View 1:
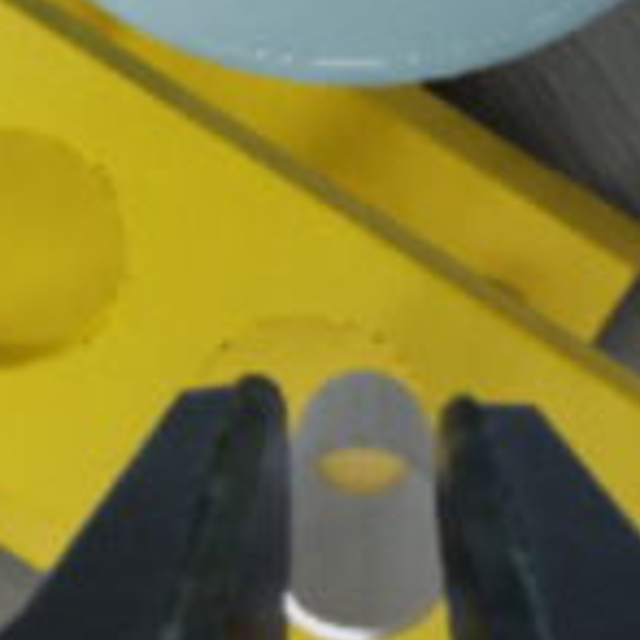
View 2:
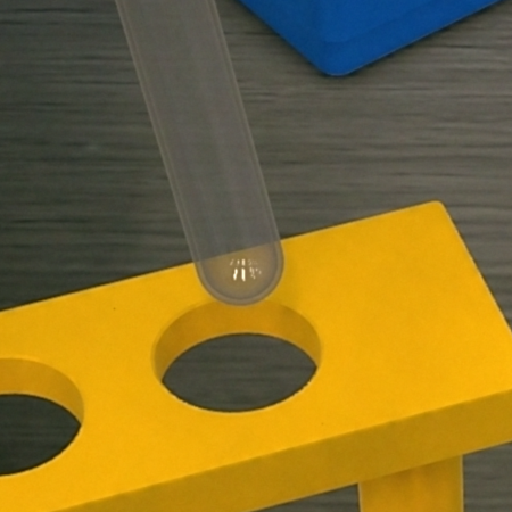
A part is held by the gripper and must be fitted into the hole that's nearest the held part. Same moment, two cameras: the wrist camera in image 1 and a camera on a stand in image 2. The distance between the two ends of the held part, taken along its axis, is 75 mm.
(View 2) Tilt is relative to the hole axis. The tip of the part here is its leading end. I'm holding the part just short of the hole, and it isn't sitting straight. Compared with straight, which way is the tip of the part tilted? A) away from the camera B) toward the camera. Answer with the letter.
B

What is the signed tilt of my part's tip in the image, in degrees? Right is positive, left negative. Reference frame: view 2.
9°

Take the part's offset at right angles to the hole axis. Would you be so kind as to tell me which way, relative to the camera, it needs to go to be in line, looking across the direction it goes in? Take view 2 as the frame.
Toward the camera

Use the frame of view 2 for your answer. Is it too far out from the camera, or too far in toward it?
Too far out from the camera, 5 mm.

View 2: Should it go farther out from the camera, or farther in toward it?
Farther in toward the camera, 5 mm.

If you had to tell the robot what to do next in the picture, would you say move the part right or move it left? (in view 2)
I'd say move it left.

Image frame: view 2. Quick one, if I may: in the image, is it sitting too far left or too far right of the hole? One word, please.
right
